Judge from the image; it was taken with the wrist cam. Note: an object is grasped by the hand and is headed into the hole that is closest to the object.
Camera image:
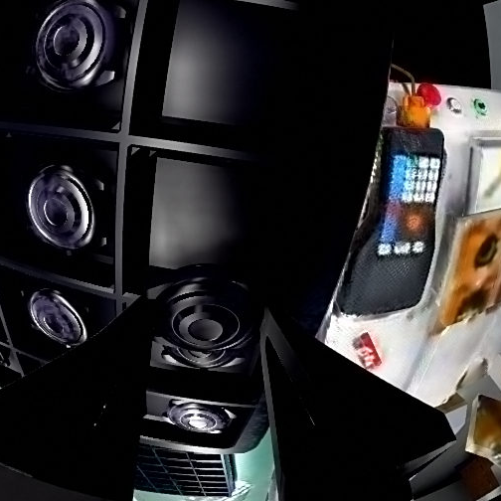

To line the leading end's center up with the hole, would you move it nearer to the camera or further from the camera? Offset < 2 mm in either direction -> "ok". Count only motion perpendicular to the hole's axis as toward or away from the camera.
Nearer

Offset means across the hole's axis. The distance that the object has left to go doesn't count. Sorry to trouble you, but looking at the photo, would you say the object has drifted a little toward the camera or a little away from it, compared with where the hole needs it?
away

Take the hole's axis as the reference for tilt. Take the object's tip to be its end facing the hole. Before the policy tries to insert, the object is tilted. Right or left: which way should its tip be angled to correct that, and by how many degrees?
Right, 4 degrees

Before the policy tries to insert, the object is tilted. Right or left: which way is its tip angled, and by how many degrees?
Left, 4 degrees

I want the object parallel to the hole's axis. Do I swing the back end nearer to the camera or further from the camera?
Nearer
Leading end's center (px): (206, 303)
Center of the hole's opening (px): (217, 244)
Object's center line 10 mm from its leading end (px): (206, 324)
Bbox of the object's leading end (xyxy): [151, 260, 261, 336]
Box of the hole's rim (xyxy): [123, 144, 332, 319]
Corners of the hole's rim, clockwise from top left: (128, 144), (332, 175), (290, 319), (123, 295)
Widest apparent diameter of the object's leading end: 109 px
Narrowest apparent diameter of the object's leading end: 76 px
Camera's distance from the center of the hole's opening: 10.5 cm
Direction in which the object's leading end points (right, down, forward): [-0.02, -0.39, 0.92]
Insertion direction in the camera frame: [0.04, -0.25, 0.97]
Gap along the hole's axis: 6.1 mm
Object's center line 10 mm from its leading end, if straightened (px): (204, 321)
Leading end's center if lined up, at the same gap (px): (217, 252)
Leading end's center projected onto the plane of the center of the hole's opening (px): (207, 294)
